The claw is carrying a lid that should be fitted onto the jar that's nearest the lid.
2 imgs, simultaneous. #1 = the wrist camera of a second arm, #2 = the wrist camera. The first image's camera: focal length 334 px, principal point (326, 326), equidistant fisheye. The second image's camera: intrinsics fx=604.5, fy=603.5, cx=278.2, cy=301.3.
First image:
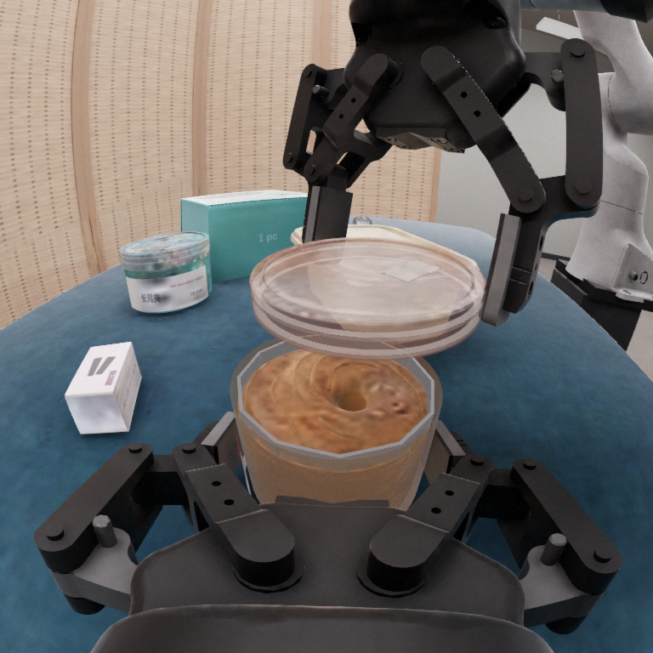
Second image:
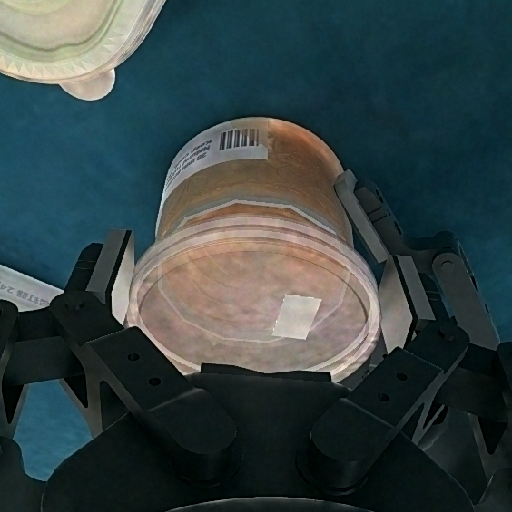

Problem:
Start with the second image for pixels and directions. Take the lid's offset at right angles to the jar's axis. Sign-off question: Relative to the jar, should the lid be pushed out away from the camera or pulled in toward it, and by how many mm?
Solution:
Out away from the camera, 16.2 mm
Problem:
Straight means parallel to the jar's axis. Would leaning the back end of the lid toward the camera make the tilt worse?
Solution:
No
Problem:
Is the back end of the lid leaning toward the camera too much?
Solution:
No
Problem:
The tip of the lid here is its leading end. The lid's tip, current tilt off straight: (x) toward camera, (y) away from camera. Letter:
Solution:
x
